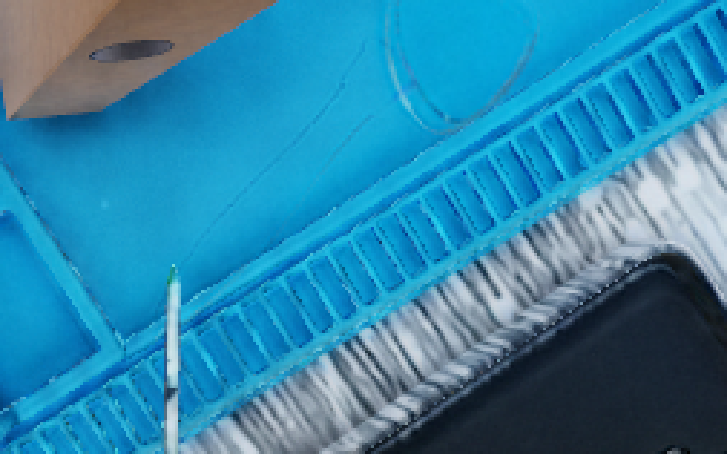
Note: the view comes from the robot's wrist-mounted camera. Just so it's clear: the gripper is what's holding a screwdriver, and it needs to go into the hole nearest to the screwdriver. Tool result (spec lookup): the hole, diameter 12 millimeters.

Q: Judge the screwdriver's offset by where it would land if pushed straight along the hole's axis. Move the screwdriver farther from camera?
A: No
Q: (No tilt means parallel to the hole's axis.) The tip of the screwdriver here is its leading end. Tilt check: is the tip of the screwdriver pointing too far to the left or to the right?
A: right
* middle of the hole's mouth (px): (131, 51)
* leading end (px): (173, 265)
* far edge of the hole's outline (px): (133, 59)
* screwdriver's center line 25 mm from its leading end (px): (171, 421)
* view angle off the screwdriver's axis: 89°
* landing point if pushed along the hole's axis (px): (143, 55)
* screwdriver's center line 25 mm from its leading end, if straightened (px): (195, 415)
